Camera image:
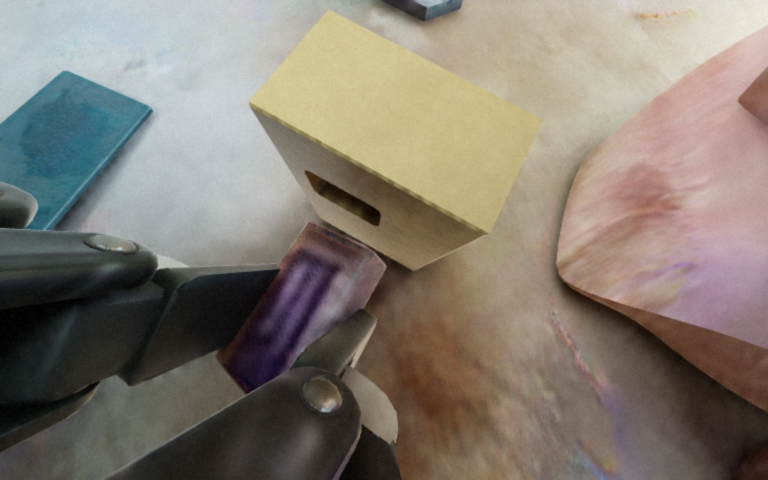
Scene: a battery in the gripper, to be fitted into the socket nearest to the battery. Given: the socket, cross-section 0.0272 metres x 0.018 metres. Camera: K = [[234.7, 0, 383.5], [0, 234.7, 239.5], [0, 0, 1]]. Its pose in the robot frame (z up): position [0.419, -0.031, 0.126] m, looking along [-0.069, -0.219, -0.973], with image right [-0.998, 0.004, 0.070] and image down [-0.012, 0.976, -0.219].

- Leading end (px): (348, 243)
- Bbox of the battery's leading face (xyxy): [305, 217, 389, 268]
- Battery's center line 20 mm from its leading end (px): (313, 299)
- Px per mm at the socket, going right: 3.1
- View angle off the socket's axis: 74°
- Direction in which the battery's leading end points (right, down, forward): [0.49, -0.84, 0.24]
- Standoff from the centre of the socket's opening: 0.0116 m
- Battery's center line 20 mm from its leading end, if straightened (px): (313, 299)
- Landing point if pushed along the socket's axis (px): (366, 213)
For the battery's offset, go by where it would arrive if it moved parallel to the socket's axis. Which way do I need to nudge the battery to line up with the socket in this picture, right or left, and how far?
Left, 8.5 mm
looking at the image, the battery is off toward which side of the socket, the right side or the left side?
the right side
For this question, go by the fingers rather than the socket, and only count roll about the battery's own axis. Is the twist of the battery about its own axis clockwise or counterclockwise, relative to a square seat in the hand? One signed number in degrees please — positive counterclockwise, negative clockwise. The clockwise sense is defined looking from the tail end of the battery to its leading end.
16
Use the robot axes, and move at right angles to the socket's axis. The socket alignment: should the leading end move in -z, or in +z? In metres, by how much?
0.0001 m -z
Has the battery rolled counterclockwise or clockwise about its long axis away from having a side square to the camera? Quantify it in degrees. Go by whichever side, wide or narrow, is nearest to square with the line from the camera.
35° counterclockwise
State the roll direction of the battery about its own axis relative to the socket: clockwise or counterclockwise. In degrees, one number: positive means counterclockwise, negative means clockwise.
25
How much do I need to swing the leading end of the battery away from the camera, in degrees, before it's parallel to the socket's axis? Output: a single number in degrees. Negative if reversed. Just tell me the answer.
-1
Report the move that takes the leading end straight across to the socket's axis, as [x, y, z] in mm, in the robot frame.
[7.6, -4.3, -0.1]
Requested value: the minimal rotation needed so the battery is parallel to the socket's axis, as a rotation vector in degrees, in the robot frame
[-1, 0, 0]
